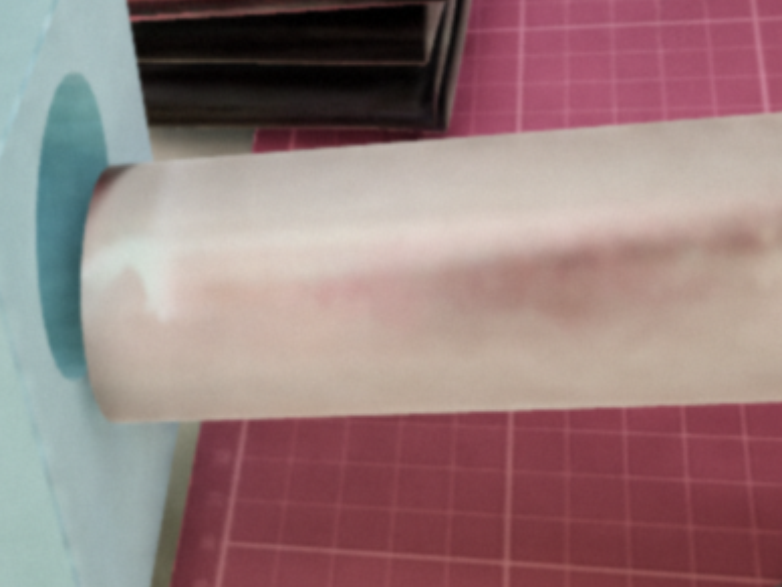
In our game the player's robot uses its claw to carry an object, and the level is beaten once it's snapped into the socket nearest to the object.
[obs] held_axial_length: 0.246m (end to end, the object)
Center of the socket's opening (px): (77, 225)
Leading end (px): (115, 292)
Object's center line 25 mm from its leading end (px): (272, 283)
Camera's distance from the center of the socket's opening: 20.8 cm
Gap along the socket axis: 1 mm
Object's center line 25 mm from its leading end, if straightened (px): (273, 288)
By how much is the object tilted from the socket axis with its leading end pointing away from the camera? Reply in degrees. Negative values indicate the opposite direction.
+1.8
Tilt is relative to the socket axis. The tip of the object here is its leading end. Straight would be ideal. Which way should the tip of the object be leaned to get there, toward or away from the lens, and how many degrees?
Toward the lens, 1.8°
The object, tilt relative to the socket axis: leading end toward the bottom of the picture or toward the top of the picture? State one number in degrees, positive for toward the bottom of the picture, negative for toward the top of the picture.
+1.7
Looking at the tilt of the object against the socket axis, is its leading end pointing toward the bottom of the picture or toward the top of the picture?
Down
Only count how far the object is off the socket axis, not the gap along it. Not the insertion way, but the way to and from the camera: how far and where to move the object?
20 mm closer to the camera
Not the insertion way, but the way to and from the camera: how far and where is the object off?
20 mm too far from the camera
